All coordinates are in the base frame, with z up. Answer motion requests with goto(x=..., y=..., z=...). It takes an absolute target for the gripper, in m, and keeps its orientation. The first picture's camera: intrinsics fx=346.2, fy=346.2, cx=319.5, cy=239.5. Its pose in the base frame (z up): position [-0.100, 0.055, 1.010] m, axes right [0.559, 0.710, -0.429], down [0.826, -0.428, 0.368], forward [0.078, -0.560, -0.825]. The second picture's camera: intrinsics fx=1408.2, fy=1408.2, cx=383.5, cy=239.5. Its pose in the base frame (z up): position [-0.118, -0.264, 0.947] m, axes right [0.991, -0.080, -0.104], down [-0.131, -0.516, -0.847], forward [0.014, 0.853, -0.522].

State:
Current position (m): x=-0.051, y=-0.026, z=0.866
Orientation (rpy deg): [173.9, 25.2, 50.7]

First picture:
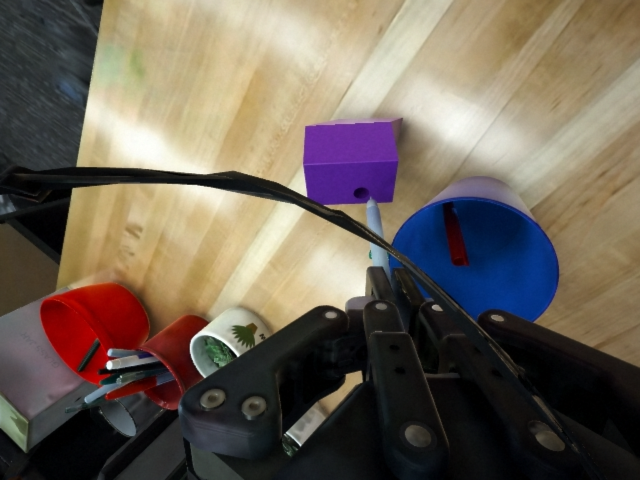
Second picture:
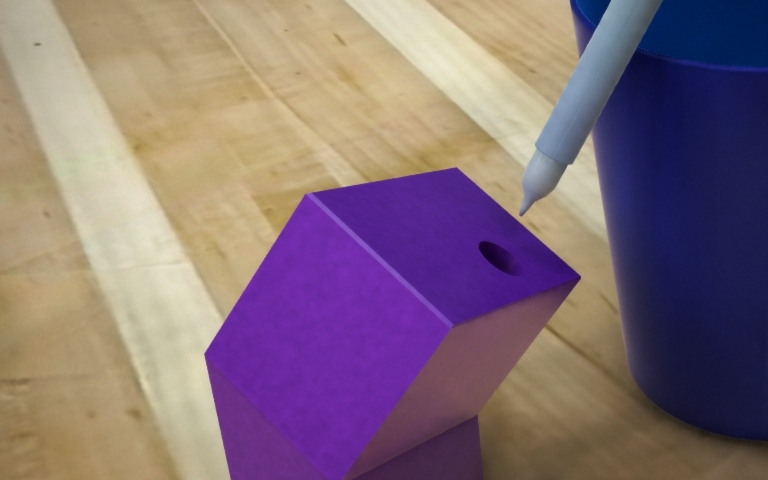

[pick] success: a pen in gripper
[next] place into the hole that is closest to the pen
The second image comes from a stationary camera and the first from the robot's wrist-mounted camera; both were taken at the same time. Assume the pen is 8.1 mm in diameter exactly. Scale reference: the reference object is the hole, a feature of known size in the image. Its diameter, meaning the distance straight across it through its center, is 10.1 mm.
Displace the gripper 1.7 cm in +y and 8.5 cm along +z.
goto(x=-0.051, y=-0.009, z=0.951)
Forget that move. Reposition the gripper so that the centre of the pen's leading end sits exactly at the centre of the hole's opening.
goto(x=-0.056, y=-0.032, z=0.861)
